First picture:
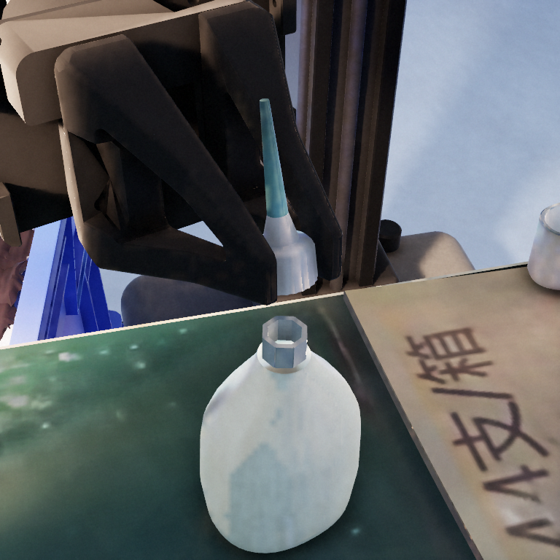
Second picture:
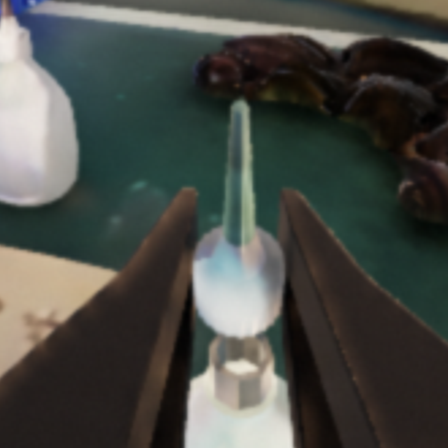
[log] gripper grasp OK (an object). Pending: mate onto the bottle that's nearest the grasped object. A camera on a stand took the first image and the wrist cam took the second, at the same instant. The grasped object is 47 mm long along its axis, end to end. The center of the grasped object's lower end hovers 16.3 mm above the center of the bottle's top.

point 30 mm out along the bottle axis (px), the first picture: (288, 242)
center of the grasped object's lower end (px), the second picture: (238, 293)
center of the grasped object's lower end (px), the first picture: (285, 280)
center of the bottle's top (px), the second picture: (240, 352)
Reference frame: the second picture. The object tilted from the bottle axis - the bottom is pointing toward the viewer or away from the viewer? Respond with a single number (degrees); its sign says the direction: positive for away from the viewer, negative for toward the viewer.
15
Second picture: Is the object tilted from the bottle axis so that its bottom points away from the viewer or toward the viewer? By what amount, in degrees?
away, 15 deg
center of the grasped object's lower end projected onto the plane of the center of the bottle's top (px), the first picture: (283, 326)
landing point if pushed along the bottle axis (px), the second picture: (237, 359)
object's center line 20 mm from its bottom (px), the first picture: (277, 207)
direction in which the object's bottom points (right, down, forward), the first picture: [0.10, 0.87, 0.47]
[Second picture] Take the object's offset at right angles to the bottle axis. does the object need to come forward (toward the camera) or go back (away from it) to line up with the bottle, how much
back, 1.7 mm
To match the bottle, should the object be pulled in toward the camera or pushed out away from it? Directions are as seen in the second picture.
Pushed out
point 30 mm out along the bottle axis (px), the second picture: (242, 225)
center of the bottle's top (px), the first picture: (284, 331)
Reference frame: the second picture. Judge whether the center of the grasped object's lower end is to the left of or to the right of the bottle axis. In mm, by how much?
left, 0.6 mm
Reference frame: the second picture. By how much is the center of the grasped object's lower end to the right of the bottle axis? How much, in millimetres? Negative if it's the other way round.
-0.6
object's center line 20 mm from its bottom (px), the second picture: (238, 226)
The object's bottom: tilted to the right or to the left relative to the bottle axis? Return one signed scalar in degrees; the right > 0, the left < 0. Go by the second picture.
0
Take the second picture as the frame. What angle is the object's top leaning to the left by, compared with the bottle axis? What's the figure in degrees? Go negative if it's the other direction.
0
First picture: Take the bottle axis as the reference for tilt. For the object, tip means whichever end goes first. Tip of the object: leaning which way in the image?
Right
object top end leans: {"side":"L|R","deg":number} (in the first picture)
{"side":"L","deg":8}
